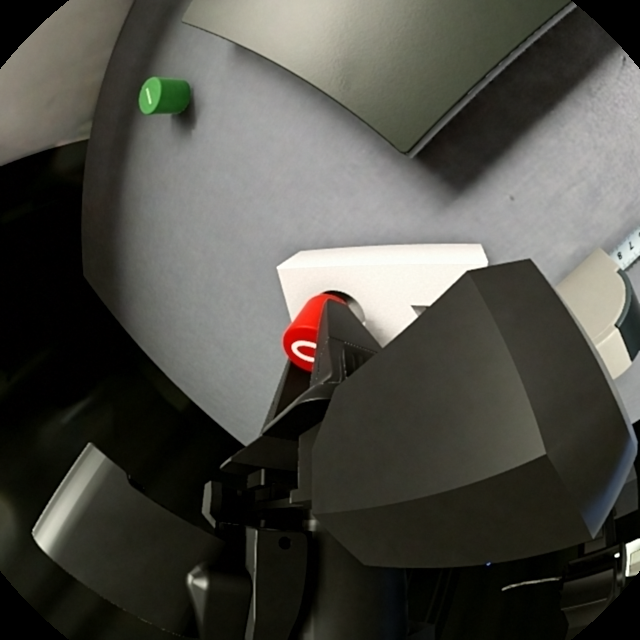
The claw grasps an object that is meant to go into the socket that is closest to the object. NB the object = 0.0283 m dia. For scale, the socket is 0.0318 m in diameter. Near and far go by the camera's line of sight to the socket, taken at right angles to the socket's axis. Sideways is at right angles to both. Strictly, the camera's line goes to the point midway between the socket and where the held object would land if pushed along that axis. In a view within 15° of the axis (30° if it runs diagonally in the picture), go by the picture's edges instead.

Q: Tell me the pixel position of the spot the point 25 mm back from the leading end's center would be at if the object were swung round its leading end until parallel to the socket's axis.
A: (308, 343)
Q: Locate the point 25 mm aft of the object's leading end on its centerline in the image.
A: (312, 347)
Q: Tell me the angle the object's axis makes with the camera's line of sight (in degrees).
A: 39.5°
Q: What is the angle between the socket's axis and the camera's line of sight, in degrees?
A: 37.4°
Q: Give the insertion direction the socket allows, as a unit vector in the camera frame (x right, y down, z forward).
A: [0.40, -0.50, 0.76]
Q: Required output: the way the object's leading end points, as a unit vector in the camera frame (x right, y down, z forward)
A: [0.33, -0.57, 0.75]
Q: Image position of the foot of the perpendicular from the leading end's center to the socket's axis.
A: (333, 322)
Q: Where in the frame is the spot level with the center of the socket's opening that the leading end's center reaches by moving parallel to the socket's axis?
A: (333, 310)
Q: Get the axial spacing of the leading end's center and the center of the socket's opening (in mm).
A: 7 mm
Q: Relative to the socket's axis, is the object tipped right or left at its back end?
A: Right
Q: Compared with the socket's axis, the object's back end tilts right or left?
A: Right
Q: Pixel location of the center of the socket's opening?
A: (337, 316)
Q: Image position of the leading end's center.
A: (329, 316)
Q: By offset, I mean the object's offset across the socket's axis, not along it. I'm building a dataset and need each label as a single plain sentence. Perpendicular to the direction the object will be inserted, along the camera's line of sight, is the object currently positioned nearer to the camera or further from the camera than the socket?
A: It is positioned nearer to the camera.
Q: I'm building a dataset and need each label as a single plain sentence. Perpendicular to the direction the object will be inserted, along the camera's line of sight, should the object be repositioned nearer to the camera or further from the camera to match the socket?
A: It should be repositioned further from the camera.
